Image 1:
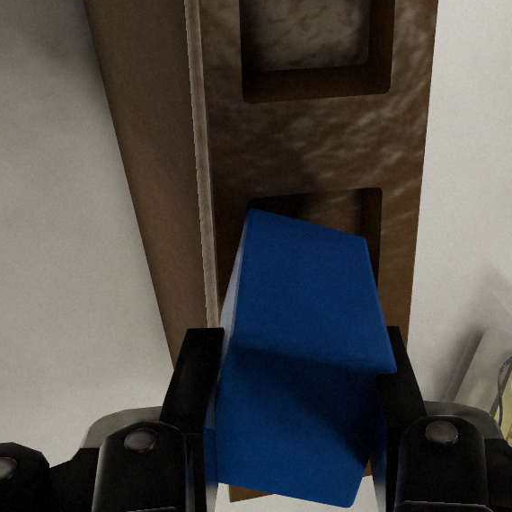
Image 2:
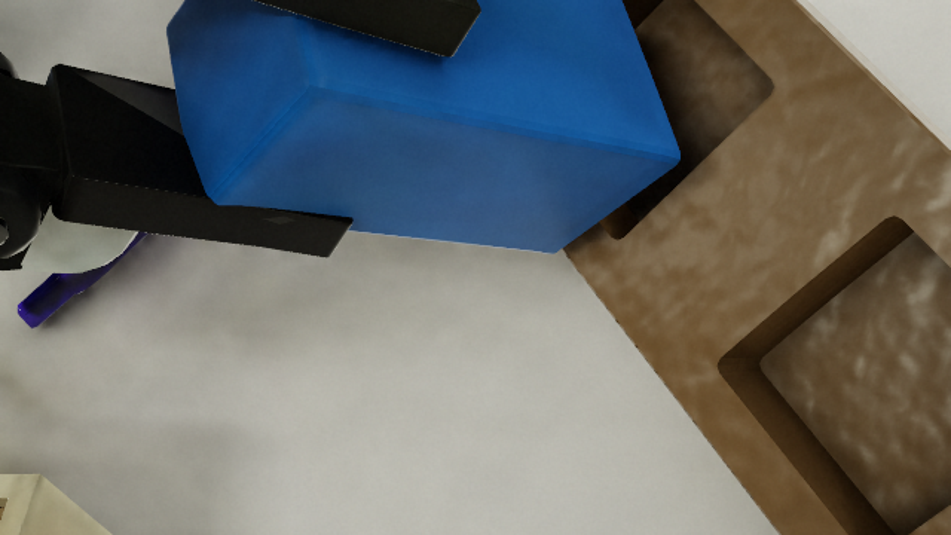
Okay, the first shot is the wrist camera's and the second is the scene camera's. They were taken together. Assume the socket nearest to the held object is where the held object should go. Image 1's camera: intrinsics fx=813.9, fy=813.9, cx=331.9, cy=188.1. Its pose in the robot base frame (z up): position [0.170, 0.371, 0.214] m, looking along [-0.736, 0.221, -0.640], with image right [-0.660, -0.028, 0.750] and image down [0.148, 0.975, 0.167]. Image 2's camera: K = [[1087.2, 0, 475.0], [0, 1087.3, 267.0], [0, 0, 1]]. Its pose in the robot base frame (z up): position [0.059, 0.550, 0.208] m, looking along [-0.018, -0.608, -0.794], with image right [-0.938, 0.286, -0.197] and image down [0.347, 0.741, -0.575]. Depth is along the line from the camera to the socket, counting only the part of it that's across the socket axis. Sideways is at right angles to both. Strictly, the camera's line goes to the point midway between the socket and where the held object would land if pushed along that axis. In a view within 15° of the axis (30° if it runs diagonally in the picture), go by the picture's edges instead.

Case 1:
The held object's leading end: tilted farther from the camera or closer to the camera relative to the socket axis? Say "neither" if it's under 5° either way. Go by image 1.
farther

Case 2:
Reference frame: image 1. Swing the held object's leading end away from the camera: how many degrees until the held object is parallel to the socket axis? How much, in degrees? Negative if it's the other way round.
-15

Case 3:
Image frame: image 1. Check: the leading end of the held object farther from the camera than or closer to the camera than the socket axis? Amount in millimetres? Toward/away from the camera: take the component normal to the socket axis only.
farther, 0.1 mm

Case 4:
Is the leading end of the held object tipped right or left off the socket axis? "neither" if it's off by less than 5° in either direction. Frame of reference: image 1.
right

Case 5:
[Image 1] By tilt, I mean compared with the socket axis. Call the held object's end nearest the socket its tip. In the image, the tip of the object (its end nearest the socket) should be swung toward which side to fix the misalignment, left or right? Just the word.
left

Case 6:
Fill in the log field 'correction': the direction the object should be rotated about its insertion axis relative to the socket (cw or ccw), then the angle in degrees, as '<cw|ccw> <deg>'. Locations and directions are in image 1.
ccw 16

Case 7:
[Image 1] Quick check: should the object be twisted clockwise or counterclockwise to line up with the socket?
counterclockwise

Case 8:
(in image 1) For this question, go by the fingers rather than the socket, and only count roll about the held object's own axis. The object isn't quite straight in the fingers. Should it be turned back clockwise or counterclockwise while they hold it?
It should be turned back counterclockwise, 15 degrees.
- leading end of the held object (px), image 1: [293, 277]
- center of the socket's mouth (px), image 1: [315, 250]
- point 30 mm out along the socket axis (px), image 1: [347, 326]
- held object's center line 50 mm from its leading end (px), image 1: [293, 393]
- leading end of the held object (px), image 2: [585, 127]
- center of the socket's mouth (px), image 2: [628, 92]
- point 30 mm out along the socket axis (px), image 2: [528, 49]
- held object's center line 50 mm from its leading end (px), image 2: [302, 68]
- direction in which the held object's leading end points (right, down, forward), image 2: [0.78, 0.07, 0.63]
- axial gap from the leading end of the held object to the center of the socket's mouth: 6.8 mm
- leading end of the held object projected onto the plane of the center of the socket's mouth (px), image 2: [605, 135]
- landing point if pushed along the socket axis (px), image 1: [287, 261]
